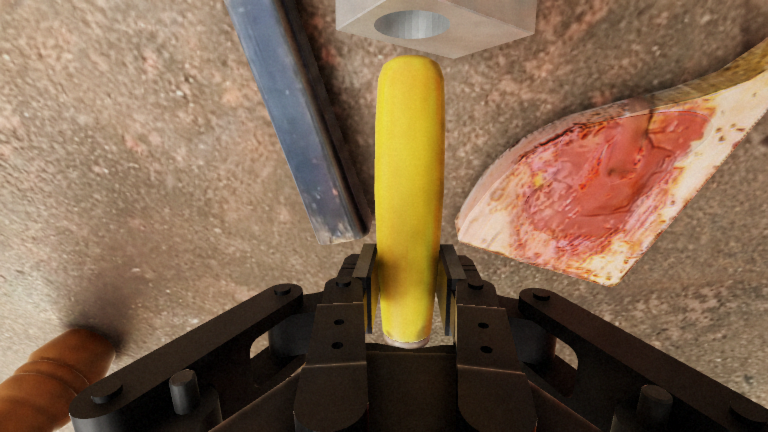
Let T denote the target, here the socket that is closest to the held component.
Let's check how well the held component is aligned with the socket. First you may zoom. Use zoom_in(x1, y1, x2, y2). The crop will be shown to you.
zoom_in(290, 0, 620, 330)
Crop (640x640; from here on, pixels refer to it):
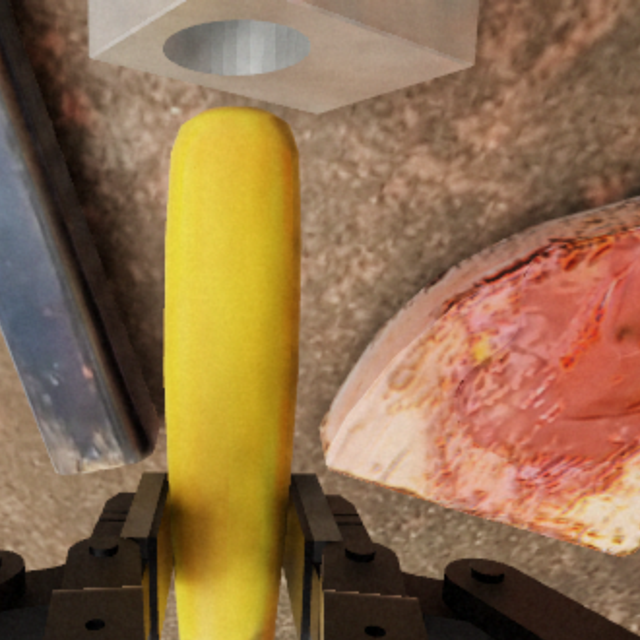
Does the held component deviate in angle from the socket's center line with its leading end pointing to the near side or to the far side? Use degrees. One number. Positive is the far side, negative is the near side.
-3
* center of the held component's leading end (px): (235, 112)
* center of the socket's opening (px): (236, 50)
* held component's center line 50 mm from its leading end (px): (230, 369)
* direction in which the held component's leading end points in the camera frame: [0.00, -0.98, -0.21]
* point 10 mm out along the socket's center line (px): (235, 104)
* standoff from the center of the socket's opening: 12.0 mm
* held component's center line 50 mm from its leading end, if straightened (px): (229, 371)
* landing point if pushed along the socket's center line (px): (236, 45)
